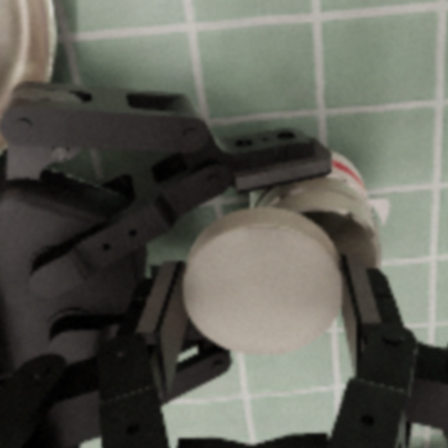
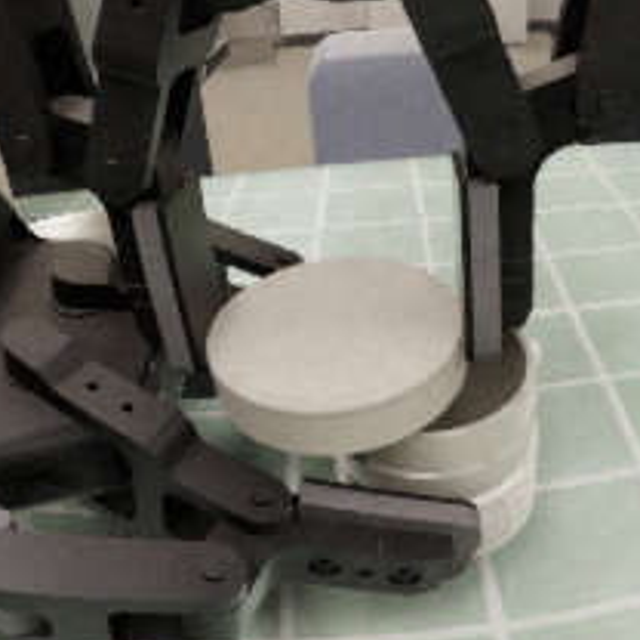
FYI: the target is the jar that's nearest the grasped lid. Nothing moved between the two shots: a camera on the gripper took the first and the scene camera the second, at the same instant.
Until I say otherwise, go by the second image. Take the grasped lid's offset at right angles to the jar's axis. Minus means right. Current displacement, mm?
18.7 mm
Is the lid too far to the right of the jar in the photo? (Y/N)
N
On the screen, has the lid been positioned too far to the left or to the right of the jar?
It has been positioned too far to the left.
